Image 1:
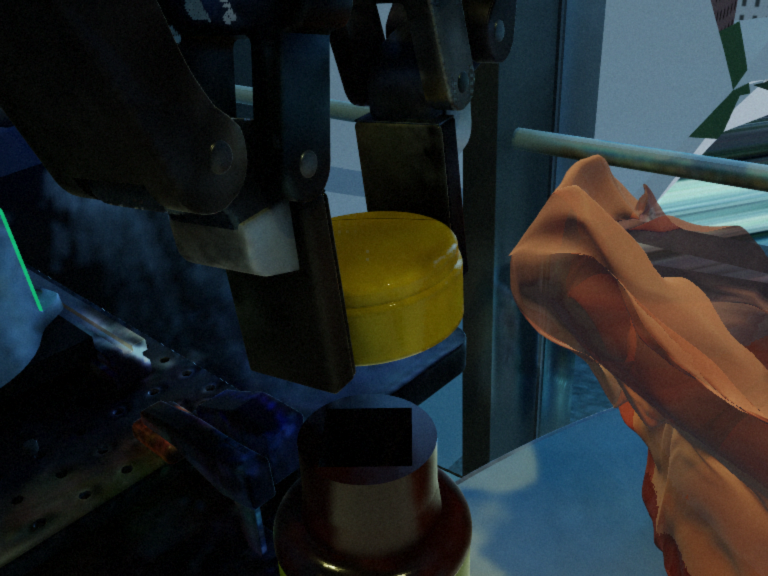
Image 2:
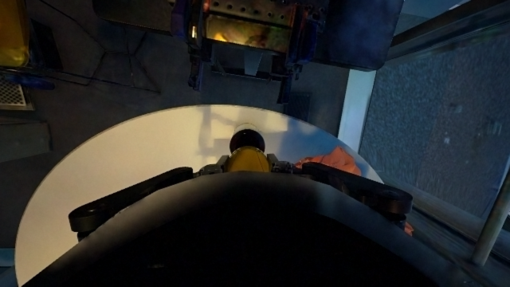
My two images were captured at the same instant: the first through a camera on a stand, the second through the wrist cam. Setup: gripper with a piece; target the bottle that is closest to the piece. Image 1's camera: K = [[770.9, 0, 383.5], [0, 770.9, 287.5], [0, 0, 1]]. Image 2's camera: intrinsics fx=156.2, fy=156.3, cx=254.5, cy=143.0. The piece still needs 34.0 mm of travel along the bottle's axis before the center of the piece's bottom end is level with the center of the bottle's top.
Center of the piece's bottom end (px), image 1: (368, 315)
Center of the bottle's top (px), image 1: (367, 436)
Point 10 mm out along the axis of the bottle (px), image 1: (365, 401)
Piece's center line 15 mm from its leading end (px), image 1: (359, 250)
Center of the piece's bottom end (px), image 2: (248, 165)
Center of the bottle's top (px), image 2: (247, 152)
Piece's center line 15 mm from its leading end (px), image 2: (248, 169)
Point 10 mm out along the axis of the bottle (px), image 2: (248, 155)
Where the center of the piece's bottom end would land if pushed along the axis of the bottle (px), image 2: (247, 154)
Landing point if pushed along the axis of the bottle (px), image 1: (375, 441)
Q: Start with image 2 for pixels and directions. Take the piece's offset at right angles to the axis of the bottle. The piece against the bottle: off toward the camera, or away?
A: away
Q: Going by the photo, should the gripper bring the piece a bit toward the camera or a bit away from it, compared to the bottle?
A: A bit toward the camera, 3 mm.
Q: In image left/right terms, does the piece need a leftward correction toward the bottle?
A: No
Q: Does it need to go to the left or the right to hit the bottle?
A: right
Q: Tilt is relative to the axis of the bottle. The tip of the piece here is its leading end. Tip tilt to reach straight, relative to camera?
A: 5° toward the camera.
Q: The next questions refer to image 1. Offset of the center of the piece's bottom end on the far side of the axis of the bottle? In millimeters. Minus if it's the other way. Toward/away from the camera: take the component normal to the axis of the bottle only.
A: -2
